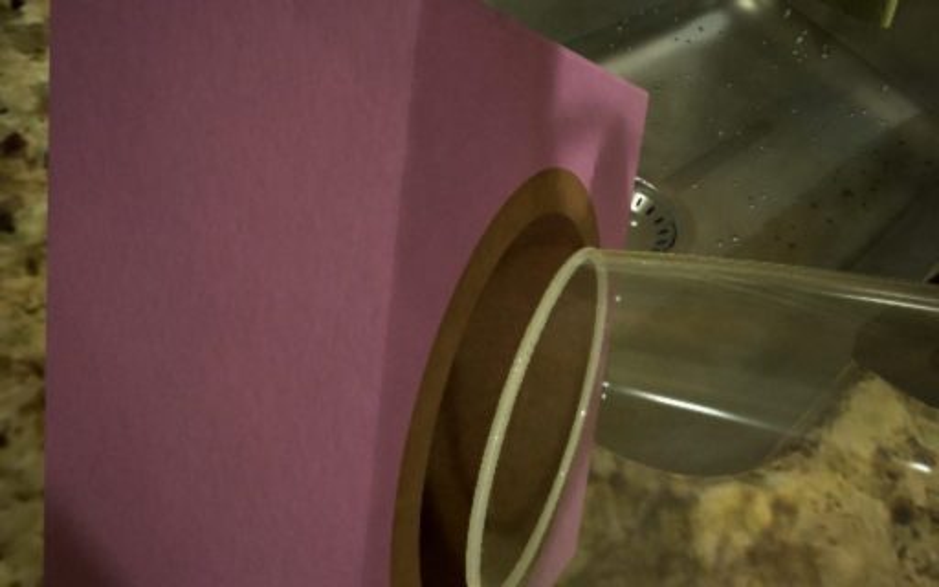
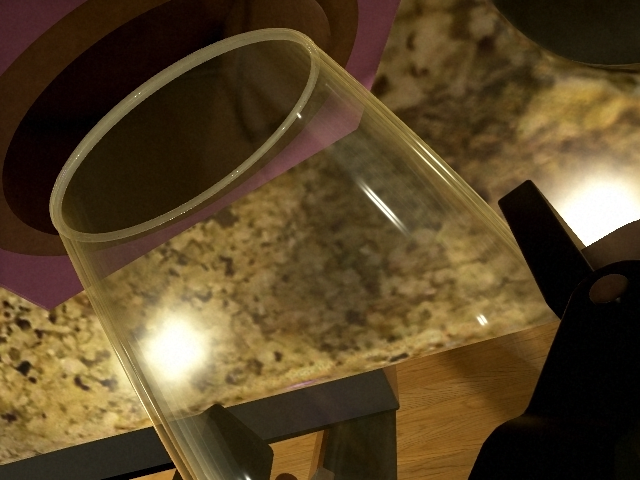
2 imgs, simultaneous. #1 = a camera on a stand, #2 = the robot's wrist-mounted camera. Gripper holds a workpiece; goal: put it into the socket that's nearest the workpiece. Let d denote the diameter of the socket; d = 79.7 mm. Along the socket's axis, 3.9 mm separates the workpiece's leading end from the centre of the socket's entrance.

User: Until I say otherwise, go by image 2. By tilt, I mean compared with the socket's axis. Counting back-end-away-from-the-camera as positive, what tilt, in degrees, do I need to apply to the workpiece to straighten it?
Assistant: -5 degrees
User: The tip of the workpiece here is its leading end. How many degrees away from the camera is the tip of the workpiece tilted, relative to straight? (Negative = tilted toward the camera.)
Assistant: -5°
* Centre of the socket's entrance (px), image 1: (523, 420)
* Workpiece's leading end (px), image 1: (542, 424)
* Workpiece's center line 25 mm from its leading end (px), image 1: (675, 467)
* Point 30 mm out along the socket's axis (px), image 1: (682, 464)
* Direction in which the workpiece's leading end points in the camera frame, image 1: [-0.91, -0.25, 0.34]
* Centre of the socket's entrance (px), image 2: (187, 130)
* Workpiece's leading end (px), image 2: (195, 143)
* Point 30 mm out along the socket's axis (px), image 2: (260, 235)
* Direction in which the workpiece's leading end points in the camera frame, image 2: [-0.61, -0.79, 0.11]
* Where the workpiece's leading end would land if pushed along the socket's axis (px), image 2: (186, 130)
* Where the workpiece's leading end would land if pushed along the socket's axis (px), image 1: (523, 418)
